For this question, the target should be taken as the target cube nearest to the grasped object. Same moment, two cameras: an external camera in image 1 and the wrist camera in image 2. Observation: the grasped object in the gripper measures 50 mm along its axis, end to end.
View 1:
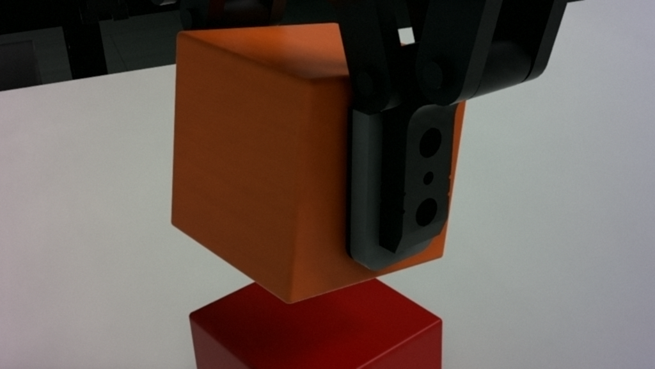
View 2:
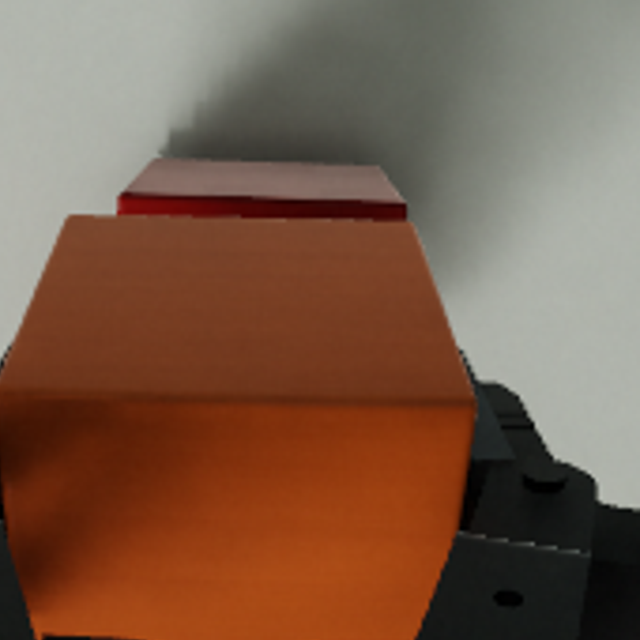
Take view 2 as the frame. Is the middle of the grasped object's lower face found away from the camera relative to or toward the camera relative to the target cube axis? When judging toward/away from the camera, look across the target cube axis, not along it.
Toward
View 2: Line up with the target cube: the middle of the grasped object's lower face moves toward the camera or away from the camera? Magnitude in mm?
Away, 2.8 mm
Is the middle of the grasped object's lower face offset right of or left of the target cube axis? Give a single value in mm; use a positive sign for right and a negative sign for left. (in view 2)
-2.9
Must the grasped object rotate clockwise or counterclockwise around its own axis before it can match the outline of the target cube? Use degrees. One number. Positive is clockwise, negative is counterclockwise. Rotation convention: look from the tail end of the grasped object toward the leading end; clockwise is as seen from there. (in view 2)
0.5
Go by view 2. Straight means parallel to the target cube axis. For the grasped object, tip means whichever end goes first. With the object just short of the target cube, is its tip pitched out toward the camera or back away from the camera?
Out toward the camera
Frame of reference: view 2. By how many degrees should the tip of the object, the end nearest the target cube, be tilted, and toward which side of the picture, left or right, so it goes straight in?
2.1° to the right
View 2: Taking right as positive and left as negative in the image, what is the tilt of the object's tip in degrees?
-2.1°
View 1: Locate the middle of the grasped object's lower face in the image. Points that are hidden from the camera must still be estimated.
(305, 242)
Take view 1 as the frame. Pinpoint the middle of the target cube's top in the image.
(313, 315)
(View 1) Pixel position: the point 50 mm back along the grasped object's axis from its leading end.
(323, 46)
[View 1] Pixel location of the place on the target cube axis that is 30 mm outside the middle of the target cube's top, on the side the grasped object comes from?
(307, 220)
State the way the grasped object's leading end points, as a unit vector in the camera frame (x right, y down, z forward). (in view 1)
[-0.09, 0.94, 0.34]
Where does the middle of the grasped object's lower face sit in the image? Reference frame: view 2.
(237, 368)
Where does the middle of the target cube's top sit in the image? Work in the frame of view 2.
(257, 339)
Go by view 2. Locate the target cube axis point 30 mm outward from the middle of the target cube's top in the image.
(254, 396)
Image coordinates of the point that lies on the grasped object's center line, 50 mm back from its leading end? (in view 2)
(230, 587)
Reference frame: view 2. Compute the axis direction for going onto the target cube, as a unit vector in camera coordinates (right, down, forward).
[0.03, -0.20, 0.98]
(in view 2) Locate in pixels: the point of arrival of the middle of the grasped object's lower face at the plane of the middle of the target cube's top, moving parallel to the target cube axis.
(242, 322)
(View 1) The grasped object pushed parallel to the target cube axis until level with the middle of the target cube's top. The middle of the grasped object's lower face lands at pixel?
(311, 324)
